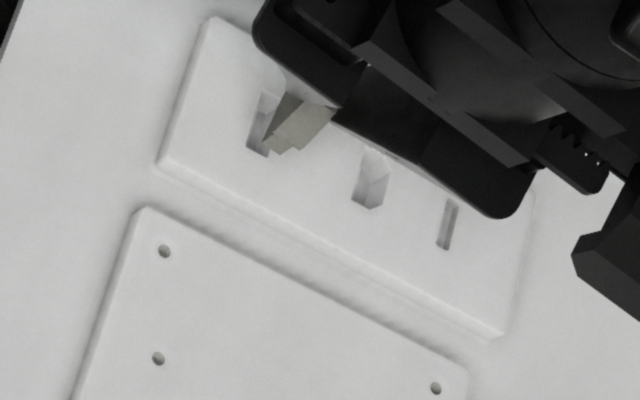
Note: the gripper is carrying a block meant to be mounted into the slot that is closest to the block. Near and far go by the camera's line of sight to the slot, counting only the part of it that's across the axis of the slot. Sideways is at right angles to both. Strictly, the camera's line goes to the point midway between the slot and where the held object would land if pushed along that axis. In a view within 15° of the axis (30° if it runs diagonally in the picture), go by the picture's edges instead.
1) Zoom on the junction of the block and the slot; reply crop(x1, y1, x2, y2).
crop(210, 50, 390, 230)
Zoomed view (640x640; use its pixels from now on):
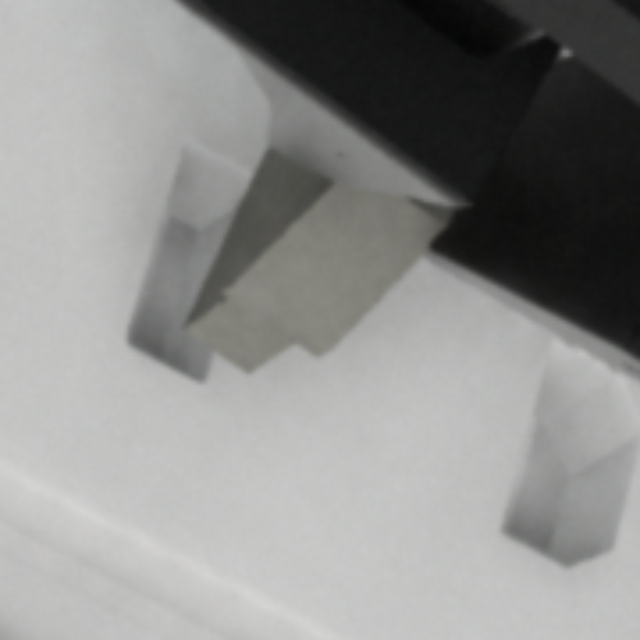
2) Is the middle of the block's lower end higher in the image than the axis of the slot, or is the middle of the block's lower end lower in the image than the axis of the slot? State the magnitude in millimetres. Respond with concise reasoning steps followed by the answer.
Leading end at (257, 261), slot at (196, 261)
Gap along the axis ≈ 9.2 mm
Pushed straight in, it lands at (199, 301)
Its miss has a component of 35.1 px down in the image
Scale that way ≈ 12.59 px/mm
Offset = 35.1 / 12.59 = 2.8 mm
So: 2.8 mm lower
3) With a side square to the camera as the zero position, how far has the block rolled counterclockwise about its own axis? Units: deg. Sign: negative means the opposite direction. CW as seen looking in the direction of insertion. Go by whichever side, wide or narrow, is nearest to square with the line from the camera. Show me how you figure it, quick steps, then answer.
Across its leading end, its midline runs from (224, 239) to (290, 284)
Square to the camera, that would run from (233, 227) to (280, 296)
So it's rolled about 26° counterclockwise
So: +26
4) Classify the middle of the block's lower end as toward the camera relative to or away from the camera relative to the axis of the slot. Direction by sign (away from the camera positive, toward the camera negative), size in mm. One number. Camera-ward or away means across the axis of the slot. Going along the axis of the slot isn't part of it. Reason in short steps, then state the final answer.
Leading end at (257, 261), slot at (196, 261)
Gap along the axis ≈ 9.2 mm
Pushed straight in, it lands at (199, 301)
Its miss has a component of 20.7 px toward the camera
Scale that way ≈ 10.08 px/mm
Offset = 20.7 / 10.08 = 2.1 mm
So: -2.1
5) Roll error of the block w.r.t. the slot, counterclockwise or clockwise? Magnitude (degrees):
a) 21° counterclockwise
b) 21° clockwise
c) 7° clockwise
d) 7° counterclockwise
c
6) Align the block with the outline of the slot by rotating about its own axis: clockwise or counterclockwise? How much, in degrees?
7° counterclockwise
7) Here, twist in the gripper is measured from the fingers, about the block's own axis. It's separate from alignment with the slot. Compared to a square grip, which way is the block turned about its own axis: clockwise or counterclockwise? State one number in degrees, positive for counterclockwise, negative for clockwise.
+1
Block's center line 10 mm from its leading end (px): (320, 218)
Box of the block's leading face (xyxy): [182, 150, 331, 375]
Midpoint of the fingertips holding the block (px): (360, 150)
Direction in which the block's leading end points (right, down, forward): [-0.51, 0.31, 0.81]
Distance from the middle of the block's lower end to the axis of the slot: 3.5 mm
